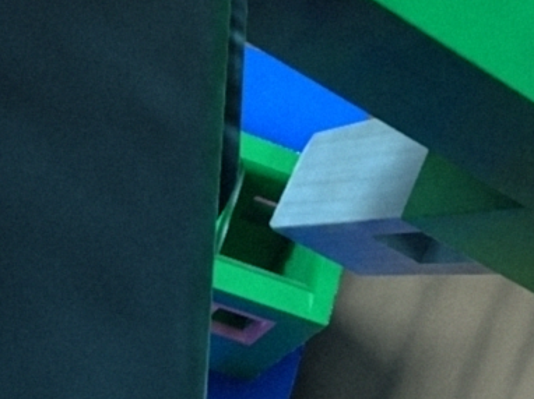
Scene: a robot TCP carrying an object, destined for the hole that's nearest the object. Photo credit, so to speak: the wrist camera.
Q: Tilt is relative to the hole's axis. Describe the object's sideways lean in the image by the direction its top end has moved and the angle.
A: Right, 9°

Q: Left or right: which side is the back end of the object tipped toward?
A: Right

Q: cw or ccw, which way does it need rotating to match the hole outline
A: ccw

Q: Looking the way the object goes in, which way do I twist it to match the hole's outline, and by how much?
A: Counterclockwise, 5°

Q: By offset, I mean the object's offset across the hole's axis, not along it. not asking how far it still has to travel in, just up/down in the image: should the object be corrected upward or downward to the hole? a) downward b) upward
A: b

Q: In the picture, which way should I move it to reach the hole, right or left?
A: right

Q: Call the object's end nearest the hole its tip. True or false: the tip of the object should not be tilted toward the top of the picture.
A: True
